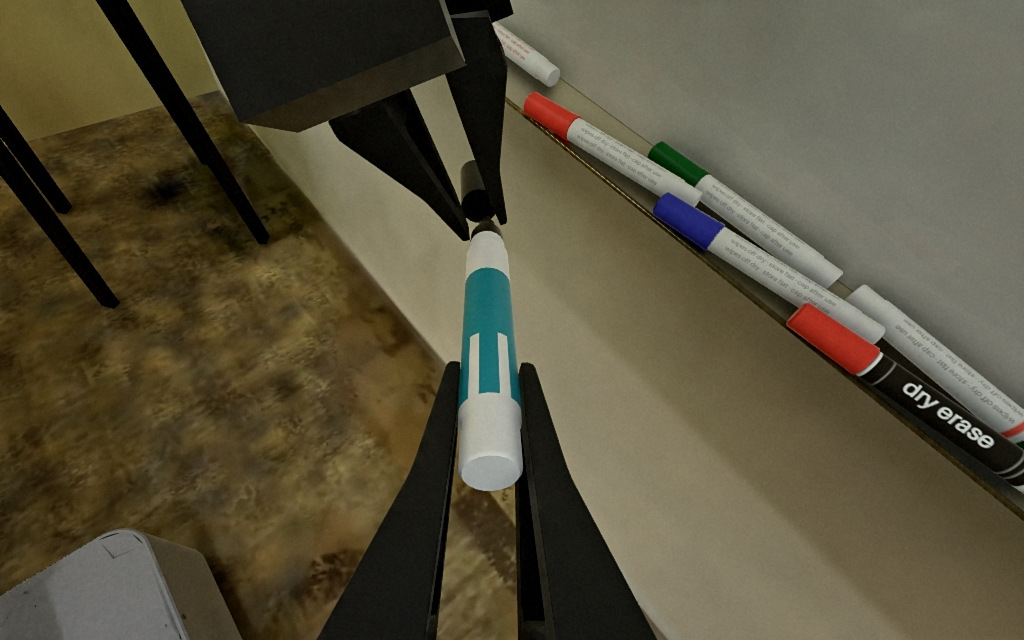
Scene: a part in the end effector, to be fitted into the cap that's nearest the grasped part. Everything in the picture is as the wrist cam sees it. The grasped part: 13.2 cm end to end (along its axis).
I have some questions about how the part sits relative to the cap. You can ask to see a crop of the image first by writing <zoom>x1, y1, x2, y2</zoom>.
<zoom>410, 150, 550, 290</zoom>
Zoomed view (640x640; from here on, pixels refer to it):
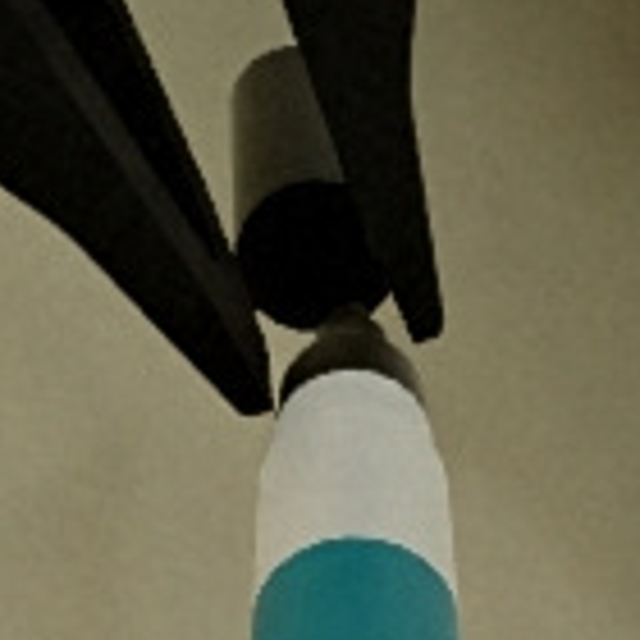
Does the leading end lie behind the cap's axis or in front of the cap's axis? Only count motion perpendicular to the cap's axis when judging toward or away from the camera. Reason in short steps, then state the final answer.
Leading end at (350, 310), cap at (318, 258)
Gap along the axis ≈ 22.0 mm
Pushed straight in, it lands at (333, 210)
Its miss has a component of 46.0 px toward the viewer
Scale that way ≈ 8.79 px/mm
Offset = 46.0 / 8.79 = 5.2 mm
Final answer: in front
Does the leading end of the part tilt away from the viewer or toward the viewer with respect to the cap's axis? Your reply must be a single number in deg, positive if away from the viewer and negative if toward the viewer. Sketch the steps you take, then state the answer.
If it were straight, the part would be seen about 28° from end-on
It's seen about 24° from end-on
Its rear end leans 28 - 24 = 4° toward the viewer, so its leading end points away from the viewer
Final answer: +4
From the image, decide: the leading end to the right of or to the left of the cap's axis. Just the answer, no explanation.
right
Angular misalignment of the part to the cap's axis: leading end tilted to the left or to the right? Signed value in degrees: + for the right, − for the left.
+4
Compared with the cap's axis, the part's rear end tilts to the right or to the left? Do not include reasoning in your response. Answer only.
left
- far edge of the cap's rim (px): (328, 319)
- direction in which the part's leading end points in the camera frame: [-0.05, -0.60, 0.80]
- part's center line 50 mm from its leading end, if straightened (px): (401, 612)
